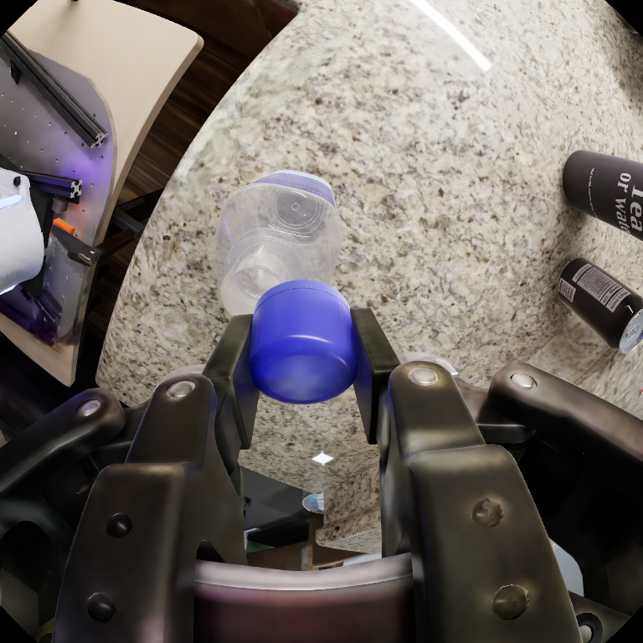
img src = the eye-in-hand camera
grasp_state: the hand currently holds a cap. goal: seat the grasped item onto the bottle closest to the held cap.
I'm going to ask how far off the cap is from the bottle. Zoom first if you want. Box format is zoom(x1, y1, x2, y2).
zoom(180, 190, 440, 450)
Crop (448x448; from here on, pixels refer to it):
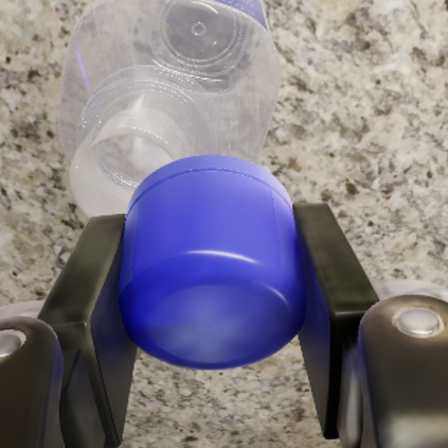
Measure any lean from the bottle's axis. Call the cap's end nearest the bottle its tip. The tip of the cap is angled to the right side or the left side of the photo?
It is angled to the left side.
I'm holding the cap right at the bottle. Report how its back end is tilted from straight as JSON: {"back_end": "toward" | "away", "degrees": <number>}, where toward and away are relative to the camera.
{"back_end": "away", "degrees": 9}
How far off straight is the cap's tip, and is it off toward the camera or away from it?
9°, toward the camera
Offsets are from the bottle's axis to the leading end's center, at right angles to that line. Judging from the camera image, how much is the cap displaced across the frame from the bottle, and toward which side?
17 mm toward the right
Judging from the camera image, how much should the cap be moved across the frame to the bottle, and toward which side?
17 mm toward the left
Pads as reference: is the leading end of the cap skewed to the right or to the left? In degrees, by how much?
Right, 1°
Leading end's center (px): [210, 223]
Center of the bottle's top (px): [128, 185]
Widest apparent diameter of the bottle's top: 124 px
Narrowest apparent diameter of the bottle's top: 108 px
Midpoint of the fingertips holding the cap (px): [211, 260]
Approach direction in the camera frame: [0.00, -0.54, 0.84]
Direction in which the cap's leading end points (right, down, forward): [-0.06, -0.68, 0.73]
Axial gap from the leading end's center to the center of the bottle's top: 10 mm
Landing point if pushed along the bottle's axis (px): [213, 195]
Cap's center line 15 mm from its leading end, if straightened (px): [204, 273]
